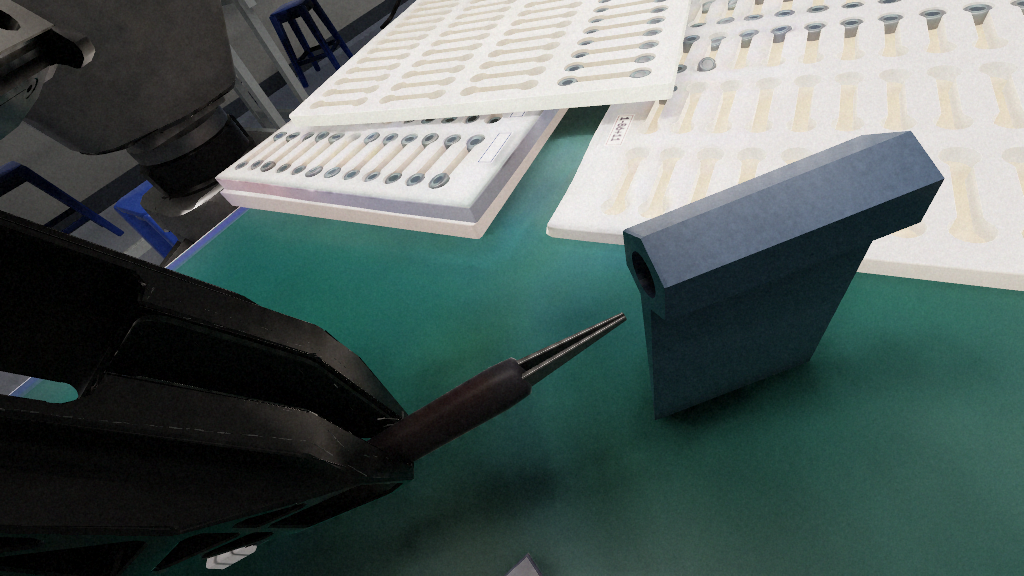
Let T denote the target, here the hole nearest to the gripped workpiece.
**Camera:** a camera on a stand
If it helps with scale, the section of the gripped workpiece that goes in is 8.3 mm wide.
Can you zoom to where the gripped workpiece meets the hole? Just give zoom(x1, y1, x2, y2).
zoom(460, 170, 740, 450)
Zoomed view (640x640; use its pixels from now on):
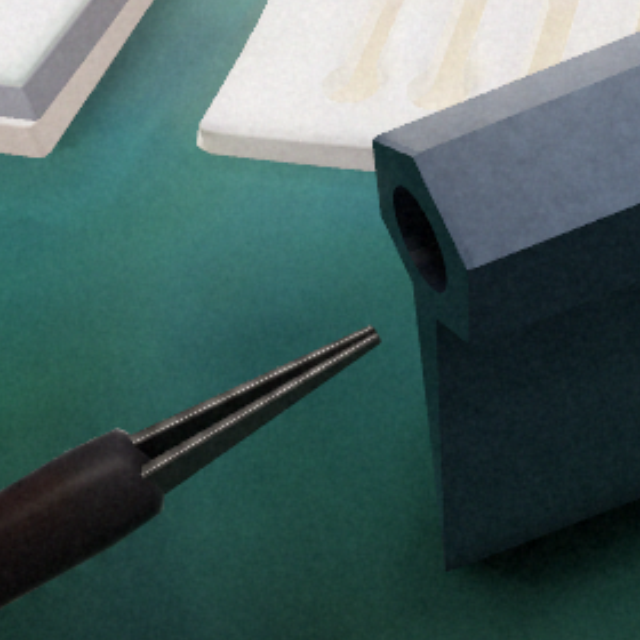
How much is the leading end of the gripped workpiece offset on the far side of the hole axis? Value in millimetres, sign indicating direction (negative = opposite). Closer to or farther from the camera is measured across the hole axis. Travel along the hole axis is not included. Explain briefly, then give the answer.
Leading end at [377, 333], hole at [419, 239]
Gap along the axis ≈ 5.5 mm
Pushed straight in, it lands at [441, 307]
Its miss has a component of 6.4 px farther from the camera
Scale that way ≈ 3.34 px/mm
Offset = 6.4 / 3.34 = 1.9 mm
=> +1.9
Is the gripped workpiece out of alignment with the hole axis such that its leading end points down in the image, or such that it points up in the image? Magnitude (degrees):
up, 9°
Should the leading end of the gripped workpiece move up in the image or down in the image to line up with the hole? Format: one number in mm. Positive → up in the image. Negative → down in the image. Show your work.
Leading end at [377, 333], hole at [419, 239]
Gap along the axis ≈ 5.5 mm
Pushed straight in, it lands at [441, 307]
Its miss has a component of 72.0 px down in the image
Scale that way ≈ 12.62 px/mm
Offset = 72.0 / 12.62 = 5.7 mm
=> +5.7
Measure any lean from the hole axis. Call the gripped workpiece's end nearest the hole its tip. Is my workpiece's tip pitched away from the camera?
No.
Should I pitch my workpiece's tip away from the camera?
Yes.
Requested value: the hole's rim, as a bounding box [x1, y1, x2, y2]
[393, 185, 447, 293]
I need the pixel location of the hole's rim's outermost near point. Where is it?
[433, 231]
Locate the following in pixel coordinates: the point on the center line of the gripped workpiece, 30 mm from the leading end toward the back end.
[71, 508]
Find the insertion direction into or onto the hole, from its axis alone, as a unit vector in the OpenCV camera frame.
[0.93, -0.37, -0.03]
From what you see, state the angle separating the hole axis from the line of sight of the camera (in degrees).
75°
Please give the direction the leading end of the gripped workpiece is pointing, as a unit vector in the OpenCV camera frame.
[0.83, -0.52, -0.20]
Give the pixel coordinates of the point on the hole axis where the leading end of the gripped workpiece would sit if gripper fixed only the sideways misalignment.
[353, 265]
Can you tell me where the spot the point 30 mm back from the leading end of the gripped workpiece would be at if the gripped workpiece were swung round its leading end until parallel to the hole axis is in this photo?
[32, 468]
